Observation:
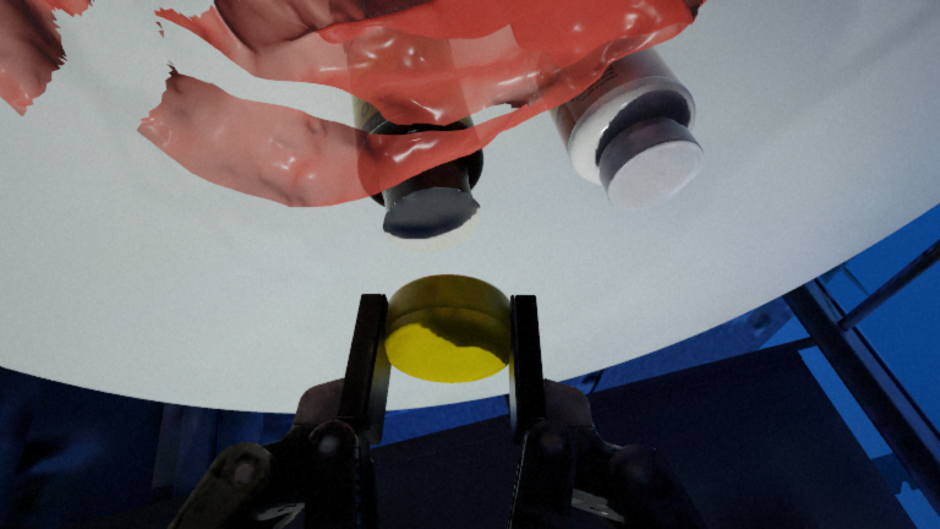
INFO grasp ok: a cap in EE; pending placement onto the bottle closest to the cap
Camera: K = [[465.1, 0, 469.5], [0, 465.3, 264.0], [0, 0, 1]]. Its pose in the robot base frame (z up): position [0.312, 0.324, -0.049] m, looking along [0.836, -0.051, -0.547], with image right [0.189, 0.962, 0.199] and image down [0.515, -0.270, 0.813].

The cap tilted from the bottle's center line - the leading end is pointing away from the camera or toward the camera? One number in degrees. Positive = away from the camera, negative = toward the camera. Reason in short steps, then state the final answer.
If it were straight, the cap would be seen about 62° from end-on
It's seen about 56° from end-on
Its back end leans 62 - 56 = 6° toward the camera, so its leading end points away from the camera
=> 6
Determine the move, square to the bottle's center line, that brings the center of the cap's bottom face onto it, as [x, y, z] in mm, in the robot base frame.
[-0.2, 0.4, 0.0]
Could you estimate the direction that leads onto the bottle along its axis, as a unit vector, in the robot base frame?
[0.00, 0.00, -1.00]
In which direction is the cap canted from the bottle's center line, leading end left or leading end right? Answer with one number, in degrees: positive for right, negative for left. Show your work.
Leading end at (450, 313)
10 mm back along its center line: (449, 340)
If it were straight, that would be at (456, 341)
The difference has a component of 6.6 px left
At about 3.28 px/mm, that's 6.6 / 3.28 = 2.0 mm
Its back end leans asin(2.0 / 10) = 12° that way, so its leading end points right
=> 12
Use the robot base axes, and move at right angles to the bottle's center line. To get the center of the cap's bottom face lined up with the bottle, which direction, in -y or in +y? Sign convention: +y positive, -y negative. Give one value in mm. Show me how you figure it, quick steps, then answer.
Move right ≈ 0.4 mm, along [0.13, 0.99, 0.00]
Move away from the camera ≈ -0.2 mm, along [0.99, -0.13, 0.00]
y: 0.4 × 0.99 + -0.2 × -0.13 = 0.4 mm
=> 0.4
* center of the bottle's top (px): (433, 223)
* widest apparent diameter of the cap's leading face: 125 px
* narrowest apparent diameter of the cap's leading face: 70 px
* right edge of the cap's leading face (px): (512, 310)
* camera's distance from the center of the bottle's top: 16.9 cm
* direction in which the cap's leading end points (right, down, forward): [0.01, -0.77, 0.64]
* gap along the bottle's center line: 37.1 mm
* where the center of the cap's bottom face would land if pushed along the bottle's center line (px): (432, 223)
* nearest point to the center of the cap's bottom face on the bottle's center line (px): (451, 312)
